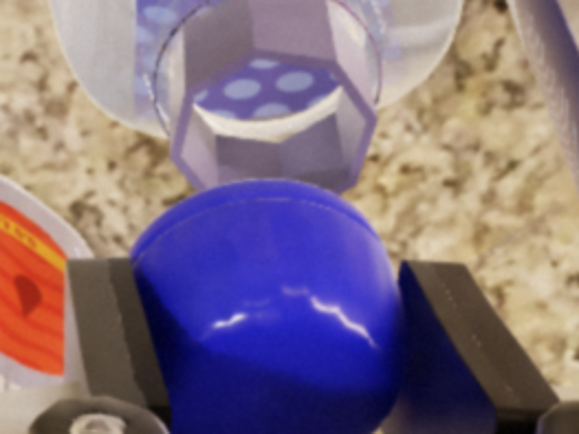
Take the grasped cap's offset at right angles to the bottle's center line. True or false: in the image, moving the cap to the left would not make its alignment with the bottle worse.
False
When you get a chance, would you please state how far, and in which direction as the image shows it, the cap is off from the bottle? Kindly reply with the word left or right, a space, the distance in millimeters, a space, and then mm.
left 4.3 mm
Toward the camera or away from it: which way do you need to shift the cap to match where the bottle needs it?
Toward
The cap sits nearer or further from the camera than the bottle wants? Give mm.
Further, 2.4 mm.
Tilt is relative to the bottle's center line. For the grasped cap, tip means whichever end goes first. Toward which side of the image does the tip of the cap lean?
Left
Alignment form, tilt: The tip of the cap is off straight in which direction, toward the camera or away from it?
The tip is off straight by 5° toward the camera.
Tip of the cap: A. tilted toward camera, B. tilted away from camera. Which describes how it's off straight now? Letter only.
A
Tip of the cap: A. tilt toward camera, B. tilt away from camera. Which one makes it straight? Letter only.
B
